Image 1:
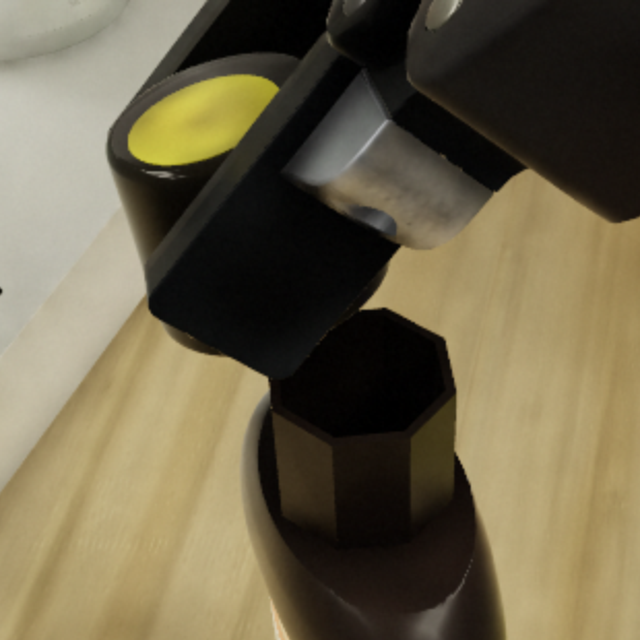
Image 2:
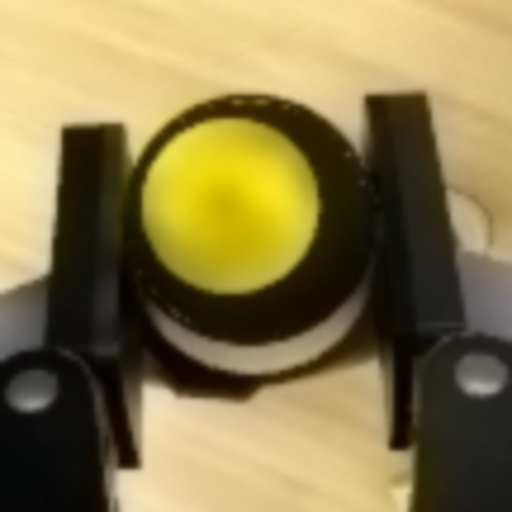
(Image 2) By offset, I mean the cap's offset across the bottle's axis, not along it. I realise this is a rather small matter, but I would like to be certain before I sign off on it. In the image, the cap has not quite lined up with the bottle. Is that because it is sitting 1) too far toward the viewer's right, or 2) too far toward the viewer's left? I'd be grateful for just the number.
1
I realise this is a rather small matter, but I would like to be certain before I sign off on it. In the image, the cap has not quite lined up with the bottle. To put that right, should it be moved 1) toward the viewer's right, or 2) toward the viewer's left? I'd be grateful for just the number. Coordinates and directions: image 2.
2
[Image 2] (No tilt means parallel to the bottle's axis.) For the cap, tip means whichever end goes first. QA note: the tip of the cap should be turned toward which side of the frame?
Right
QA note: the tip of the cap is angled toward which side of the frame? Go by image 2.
Left
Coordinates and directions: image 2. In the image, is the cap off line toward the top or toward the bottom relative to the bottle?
Toward the top
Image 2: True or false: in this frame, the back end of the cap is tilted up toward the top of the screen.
True
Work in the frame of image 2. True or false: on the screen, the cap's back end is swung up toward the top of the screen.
True
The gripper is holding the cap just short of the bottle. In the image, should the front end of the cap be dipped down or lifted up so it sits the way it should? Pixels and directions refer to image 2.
up
